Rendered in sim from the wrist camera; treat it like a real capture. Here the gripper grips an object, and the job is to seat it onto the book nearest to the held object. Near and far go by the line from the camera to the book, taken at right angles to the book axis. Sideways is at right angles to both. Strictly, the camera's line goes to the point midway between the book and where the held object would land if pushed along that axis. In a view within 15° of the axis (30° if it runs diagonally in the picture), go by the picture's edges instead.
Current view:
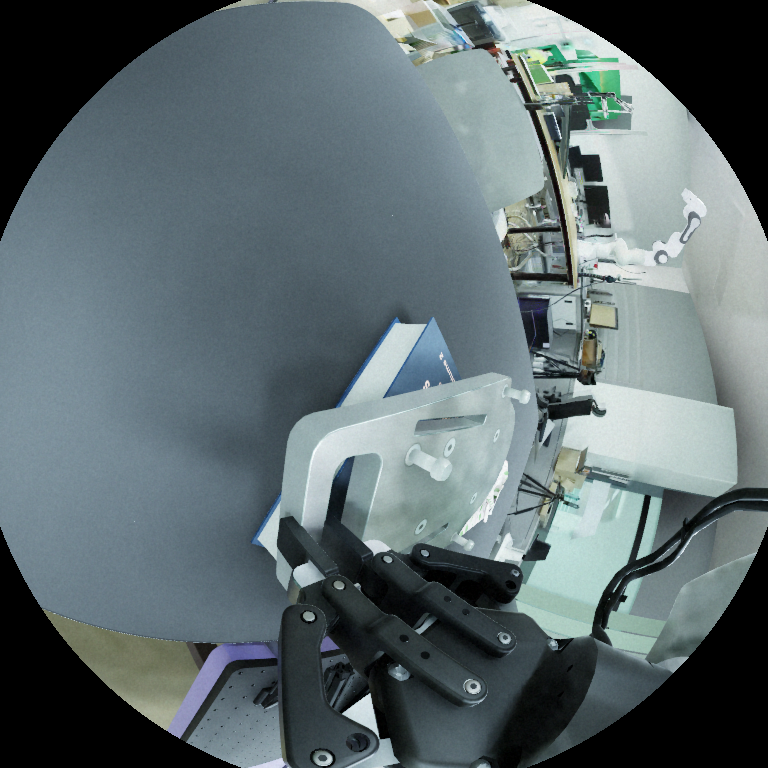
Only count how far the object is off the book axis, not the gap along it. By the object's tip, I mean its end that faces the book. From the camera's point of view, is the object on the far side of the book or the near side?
The near side

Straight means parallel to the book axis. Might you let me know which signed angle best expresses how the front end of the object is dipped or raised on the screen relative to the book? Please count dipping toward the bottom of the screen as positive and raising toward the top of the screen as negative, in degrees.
-7°

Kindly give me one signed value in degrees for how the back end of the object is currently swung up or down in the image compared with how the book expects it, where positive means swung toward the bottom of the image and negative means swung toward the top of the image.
+7°

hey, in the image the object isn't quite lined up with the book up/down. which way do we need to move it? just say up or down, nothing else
down
